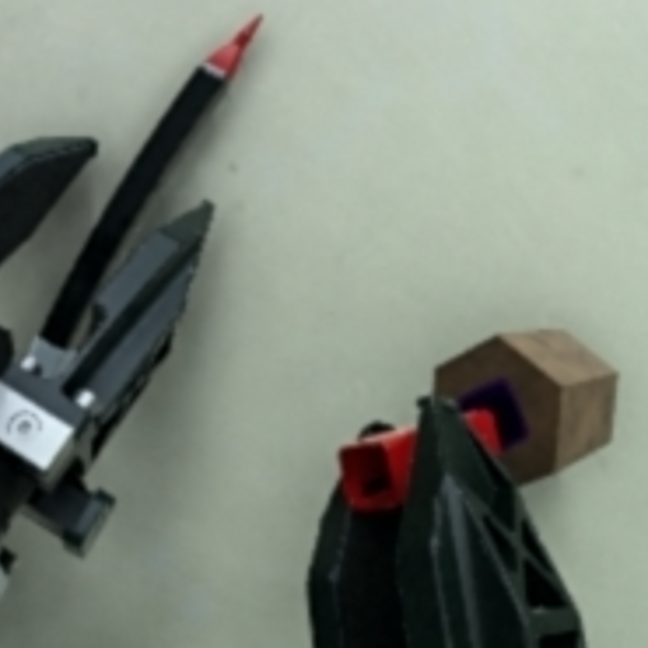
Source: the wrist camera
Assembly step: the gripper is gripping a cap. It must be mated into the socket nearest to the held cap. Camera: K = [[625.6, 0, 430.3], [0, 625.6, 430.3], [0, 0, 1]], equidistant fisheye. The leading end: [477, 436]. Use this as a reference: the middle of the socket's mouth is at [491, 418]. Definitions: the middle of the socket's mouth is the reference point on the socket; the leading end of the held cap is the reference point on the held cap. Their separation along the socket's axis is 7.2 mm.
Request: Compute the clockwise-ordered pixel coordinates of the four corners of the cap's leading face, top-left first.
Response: [451, 415], [494, 408], [503, 458], [461, 463]

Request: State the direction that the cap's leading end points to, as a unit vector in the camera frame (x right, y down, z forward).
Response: [0.55, -0.17, 0.81]

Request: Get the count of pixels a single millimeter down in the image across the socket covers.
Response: 4.7

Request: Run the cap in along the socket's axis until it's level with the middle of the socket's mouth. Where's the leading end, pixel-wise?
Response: [494, 430]

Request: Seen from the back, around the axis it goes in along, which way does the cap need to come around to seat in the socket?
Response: Counterclockwise

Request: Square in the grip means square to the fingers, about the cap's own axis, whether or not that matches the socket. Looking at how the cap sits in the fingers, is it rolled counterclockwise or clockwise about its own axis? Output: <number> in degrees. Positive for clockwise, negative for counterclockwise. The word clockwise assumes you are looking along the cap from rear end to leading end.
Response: 13
